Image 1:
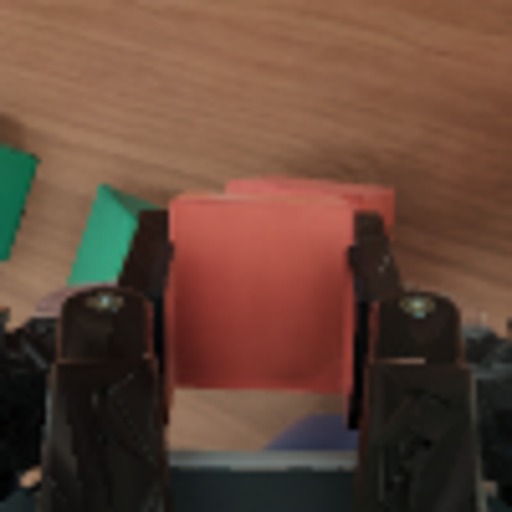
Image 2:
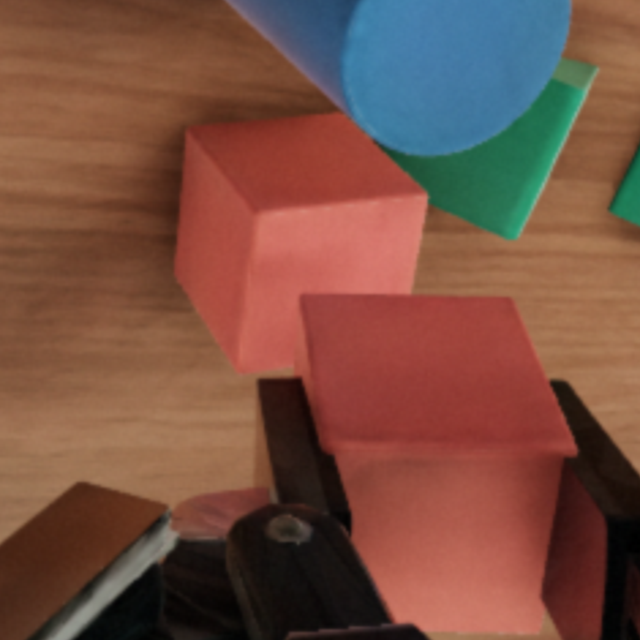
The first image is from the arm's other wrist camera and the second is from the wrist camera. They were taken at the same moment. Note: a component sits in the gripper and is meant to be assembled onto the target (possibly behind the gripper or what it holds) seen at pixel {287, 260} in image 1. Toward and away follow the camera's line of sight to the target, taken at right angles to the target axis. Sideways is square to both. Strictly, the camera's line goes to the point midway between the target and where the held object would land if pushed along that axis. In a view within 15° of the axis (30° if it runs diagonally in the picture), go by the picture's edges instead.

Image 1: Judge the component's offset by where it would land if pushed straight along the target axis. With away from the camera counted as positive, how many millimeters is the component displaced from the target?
-2 mm
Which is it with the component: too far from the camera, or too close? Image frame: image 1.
Too close to the camera, 2 mm.
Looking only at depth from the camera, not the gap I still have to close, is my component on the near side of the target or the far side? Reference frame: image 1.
It's on the near side.
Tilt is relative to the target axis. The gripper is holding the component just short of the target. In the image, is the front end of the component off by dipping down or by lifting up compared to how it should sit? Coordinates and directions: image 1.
up
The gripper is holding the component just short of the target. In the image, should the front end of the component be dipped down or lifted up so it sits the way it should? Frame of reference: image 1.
down
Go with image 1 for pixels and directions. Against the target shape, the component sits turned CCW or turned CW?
CCW
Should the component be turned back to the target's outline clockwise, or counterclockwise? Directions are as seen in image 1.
clockwise
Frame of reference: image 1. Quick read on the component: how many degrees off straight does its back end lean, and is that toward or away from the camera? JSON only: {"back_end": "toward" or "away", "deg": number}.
{"back_end": "toward", "deg": 18.0}
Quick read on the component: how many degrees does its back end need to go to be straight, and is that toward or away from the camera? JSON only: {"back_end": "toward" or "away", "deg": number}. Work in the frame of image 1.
{"back_end": "away", "deg": 18.0}
